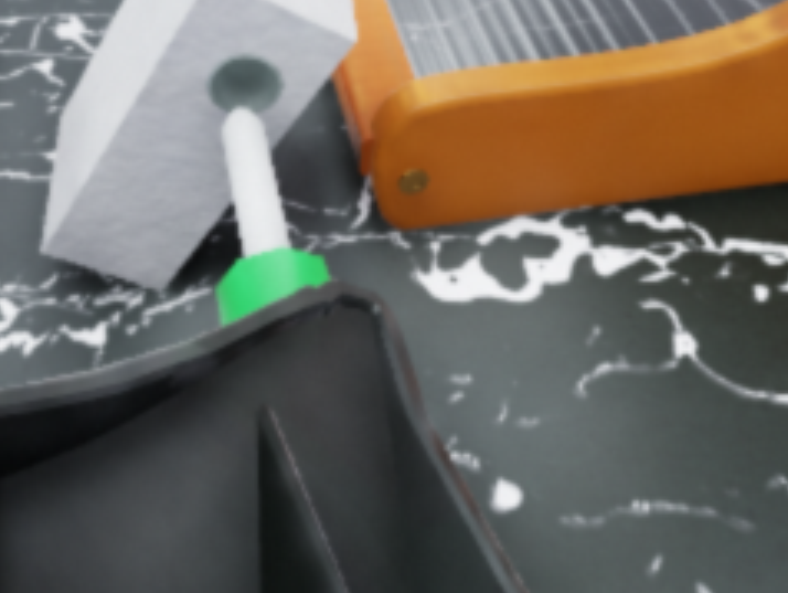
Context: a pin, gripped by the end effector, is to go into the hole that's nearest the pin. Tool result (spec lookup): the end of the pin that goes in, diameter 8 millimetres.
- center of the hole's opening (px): (244, 85)
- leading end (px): (239, 116)
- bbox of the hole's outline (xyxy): [211, 58, 278, 111]
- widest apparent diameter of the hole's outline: 67 px
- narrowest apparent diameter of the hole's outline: 53 px
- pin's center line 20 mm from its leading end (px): (254, 189)
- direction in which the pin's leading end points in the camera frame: [-0.13, -0.76, 0.63]
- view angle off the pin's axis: 41°
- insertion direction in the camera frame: [-0.02, -0.77, 0.64]
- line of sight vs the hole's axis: 39°
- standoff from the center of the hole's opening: 0.36 cm
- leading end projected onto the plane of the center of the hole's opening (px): (239, 103)
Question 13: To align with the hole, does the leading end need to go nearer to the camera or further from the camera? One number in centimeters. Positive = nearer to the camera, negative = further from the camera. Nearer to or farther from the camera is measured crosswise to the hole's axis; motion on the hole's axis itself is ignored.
0.44
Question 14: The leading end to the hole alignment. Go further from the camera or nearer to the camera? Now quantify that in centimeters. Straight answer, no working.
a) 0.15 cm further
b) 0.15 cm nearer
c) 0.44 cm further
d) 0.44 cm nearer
d
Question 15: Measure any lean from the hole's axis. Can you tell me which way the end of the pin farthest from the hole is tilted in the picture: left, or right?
Right
